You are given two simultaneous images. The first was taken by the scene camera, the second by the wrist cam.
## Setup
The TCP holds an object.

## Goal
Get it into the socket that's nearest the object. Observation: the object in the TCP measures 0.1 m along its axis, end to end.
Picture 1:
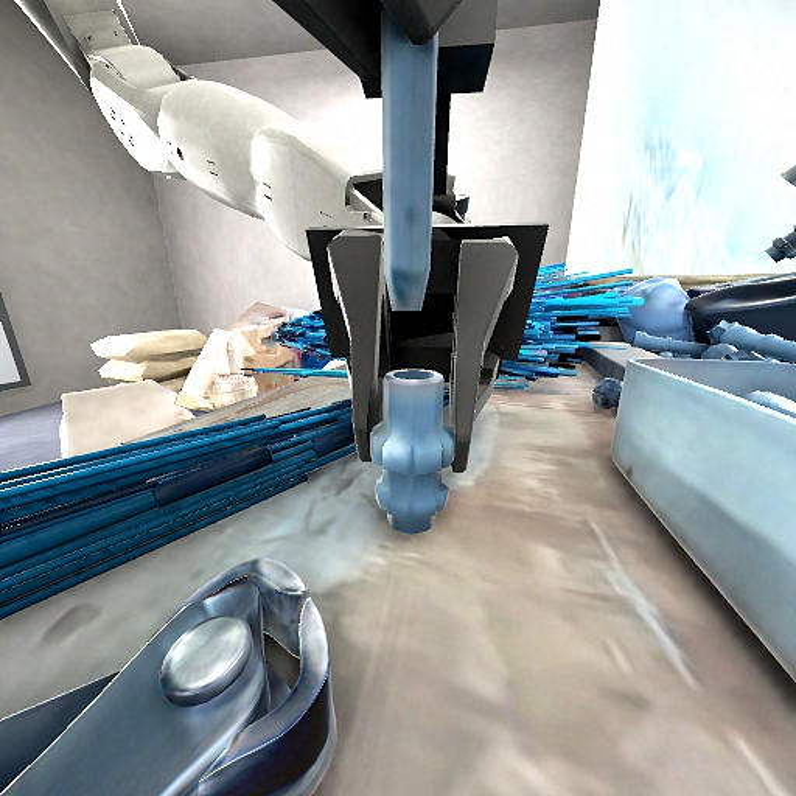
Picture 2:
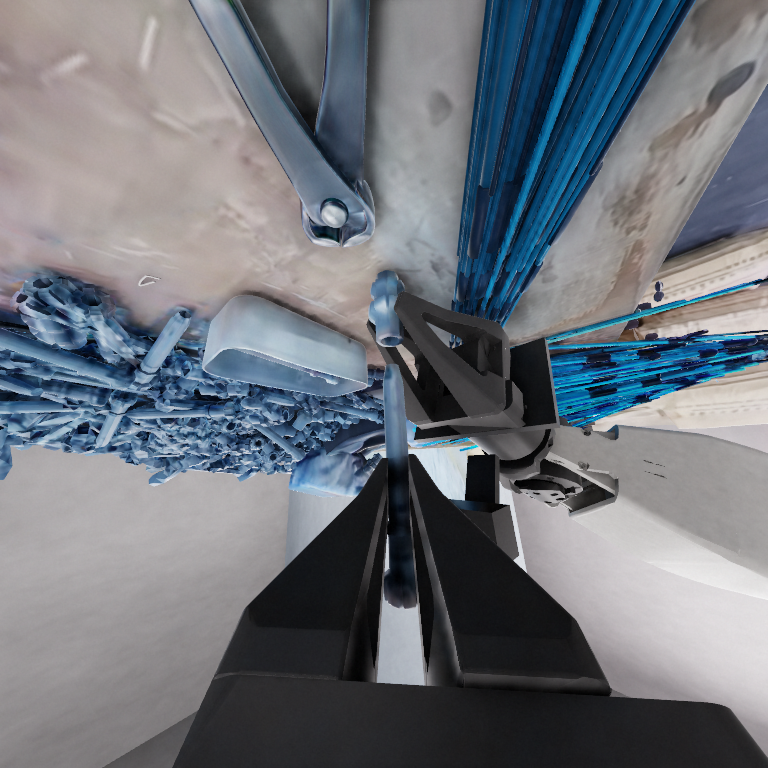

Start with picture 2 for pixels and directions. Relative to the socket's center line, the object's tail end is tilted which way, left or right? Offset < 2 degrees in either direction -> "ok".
ok

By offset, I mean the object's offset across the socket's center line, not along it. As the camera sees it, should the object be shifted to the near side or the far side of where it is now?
the far side
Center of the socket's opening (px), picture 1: (413, 375)
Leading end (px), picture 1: (406, 310)
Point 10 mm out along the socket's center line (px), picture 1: (413, 334)
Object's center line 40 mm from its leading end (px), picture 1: (409, 101)
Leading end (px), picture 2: (391, 366)
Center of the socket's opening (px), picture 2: (390, 341)
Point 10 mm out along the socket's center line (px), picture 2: (391, 357)
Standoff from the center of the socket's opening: 15.7 mm
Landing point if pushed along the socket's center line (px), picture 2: (390, 339)
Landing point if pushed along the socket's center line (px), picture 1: (406, 376)
